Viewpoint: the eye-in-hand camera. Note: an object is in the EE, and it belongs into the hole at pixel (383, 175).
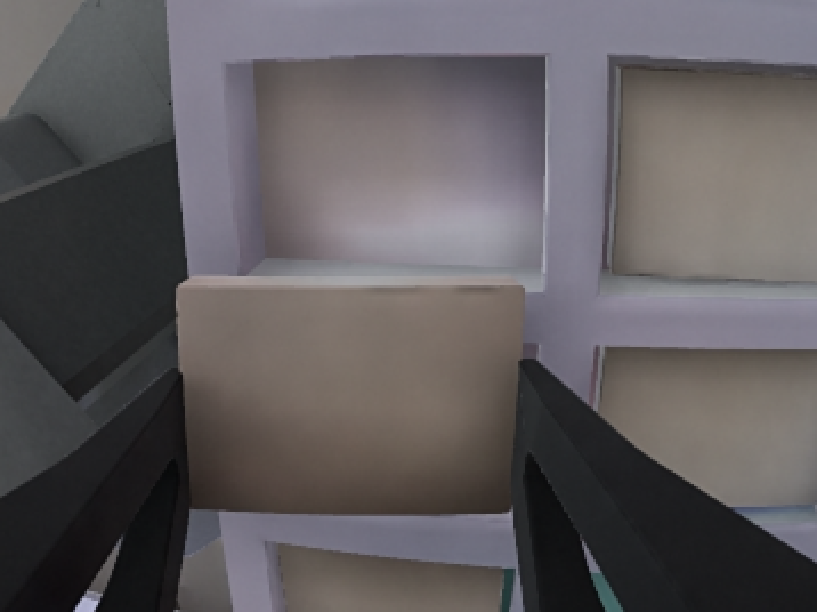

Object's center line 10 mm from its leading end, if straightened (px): [335, 417]
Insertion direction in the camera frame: [0.28, -0.27, 0.92]
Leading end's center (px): [350, 387]
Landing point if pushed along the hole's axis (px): [372, 344]
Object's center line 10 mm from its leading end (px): [349, 408]
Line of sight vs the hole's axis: 15.8°
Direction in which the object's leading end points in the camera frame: [0.08, -0.10, 0.99]
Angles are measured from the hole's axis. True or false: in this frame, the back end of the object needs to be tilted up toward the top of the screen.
False
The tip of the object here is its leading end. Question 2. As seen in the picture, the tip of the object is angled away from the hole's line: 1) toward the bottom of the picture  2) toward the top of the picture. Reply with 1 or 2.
1
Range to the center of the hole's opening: 12.6 cm
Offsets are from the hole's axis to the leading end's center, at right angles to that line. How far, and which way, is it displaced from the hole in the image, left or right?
1.1 mm left
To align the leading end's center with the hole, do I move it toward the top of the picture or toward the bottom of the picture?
Up
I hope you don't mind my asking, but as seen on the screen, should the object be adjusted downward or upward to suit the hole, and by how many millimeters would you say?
Upward, 32.0 mm
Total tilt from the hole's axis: 15.8°
